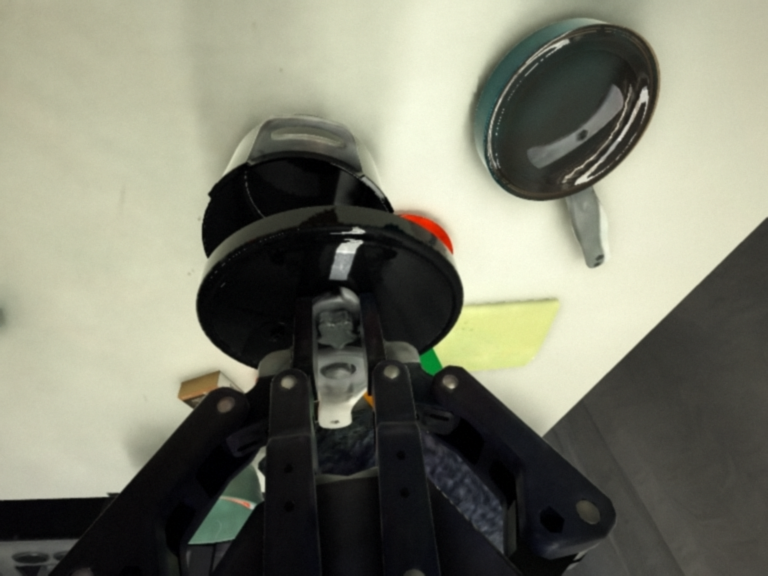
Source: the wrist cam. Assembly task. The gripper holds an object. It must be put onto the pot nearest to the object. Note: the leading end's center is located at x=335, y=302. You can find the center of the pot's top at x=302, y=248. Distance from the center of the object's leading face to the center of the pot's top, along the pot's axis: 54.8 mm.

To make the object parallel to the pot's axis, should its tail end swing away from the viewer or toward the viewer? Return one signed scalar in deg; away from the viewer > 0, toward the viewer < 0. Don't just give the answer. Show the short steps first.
Leading end at x=335, y=302
30 mm back along its center line: x=337, y=356
If it were straight, that would be at x=337, y=350
The difference has a component of 6.8 px away from the viewer
At about 1.43 px/mm, that's 6.8 / 1.43 = 4.8 mm
Its tail end leans asin(4.8 / 30) = 9° that way, so its leading end points toward the viewer
So: -9
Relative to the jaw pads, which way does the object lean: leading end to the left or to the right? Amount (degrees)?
1 degree right
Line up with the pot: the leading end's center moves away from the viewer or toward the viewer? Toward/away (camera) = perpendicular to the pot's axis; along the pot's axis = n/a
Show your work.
Leading end at x=335, y=302, pot at x=302, y=248
Gap along the axis ≈ 54.8 mm
Pushed straight on, it lands at x=332, y=238
Its miss has a component of 10.6 px toward the viewer
Scale that way ≈ 1.36 px/mm
Offset = 10.6 / 1.36 = 7.8 mm
So: Away
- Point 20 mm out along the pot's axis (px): x=301, y=269
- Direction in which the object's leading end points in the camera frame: [-0.11, -0.78, 0.62]
